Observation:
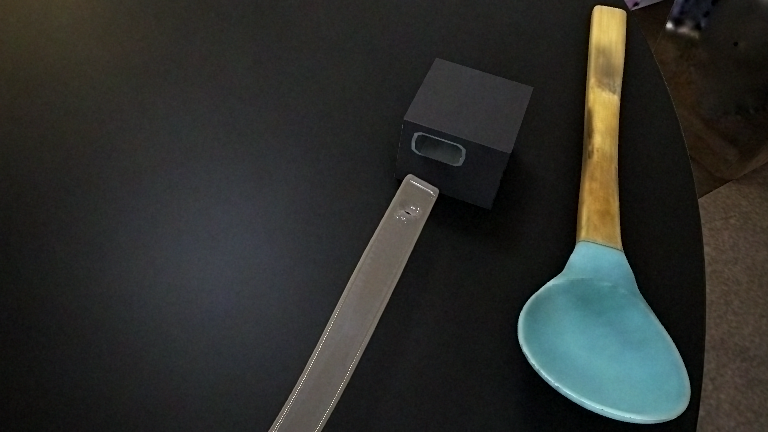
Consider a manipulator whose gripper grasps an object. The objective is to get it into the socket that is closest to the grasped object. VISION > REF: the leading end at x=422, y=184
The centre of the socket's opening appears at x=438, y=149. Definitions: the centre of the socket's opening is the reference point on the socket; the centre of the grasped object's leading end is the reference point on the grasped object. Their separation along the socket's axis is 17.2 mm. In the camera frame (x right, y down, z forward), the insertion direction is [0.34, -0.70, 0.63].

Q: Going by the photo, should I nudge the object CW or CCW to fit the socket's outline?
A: Nudge it 12° CCW.
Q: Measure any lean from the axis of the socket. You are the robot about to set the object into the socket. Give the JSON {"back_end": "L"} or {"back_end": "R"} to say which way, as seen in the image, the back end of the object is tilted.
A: {"back_end": "L"}
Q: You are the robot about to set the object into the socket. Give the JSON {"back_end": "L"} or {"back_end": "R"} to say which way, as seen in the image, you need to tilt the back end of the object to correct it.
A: {"back_end": "R"}
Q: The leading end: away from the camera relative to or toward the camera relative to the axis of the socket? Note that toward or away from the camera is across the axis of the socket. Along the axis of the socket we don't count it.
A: Away
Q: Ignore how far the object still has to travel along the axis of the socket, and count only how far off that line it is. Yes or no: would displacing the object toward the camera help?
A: Yes
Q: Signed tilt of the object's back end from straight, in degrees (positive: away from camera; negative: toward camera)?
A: -6°
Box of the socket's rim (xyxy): [414, 134, 461, 163]
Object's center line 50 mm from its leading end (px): x=381, y=262
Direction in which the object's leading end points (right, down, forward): [0.35, -0.62, 0.70]
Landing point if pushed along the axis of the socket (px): x=434, y=158
